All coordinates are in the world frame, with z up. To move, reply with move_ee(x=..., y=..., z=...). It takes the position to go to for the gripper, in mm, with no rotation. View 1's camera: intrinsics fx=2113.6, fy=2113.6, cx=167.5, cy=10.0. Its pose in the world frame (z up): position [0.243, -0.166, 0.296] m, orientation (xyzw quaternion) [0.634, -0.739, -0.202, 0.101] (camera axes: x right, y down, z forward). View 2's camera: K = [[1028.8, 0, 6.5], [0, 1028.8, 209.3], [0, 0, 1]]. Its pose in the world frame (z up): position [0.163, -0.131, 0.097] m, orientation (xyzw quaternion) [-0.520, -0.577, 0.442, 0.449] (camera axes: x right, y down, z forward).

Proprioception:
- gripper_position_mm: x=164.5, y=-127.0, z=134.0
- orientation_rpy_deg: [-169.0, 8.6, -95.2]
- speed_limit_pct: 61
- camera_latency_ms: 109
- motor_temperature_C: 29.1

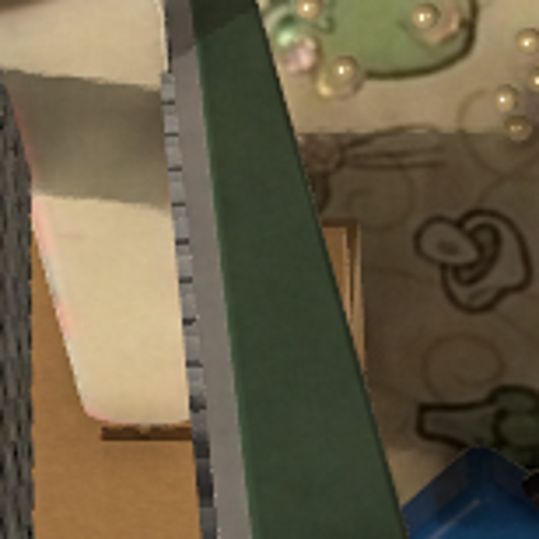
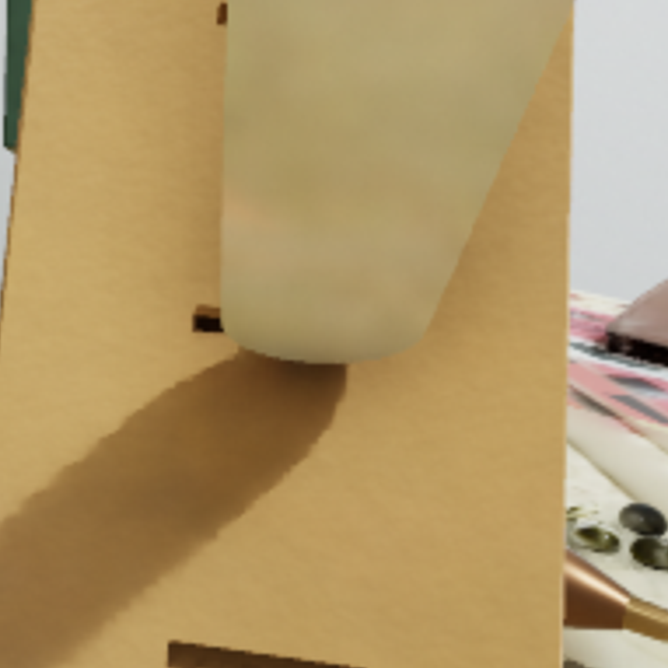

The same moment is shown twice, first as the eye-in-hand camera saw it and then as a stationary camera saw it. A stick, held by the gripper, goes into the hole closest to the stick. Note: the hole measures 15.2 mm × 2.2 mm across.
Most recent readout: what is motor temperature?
29.1 C
